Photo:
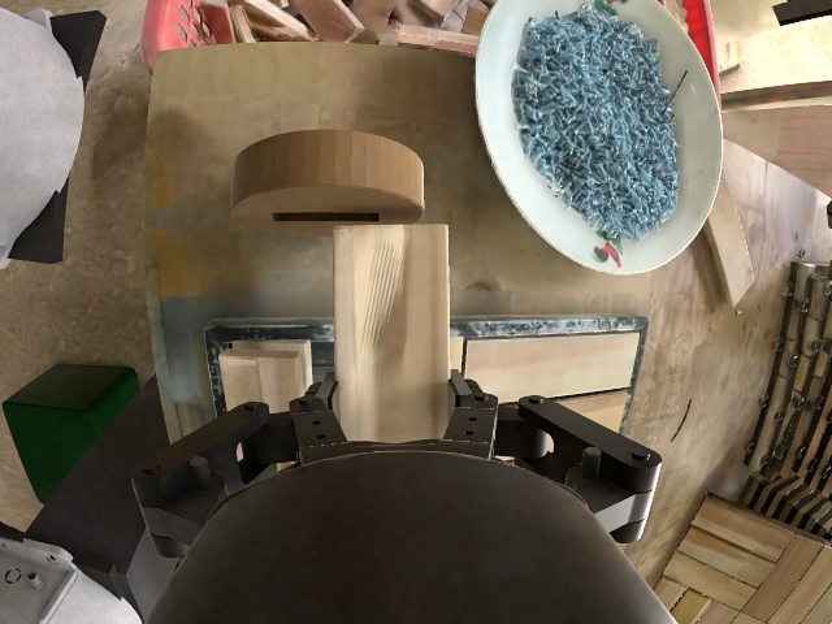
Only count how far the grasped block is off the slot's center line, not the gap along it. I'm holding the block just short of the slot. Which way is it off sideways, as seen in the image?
Right.

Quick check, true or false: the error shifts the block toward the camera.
True

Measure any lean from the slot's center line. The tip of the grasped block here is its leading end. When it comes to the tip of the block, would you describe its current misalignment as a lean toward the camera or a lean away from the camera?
Toward
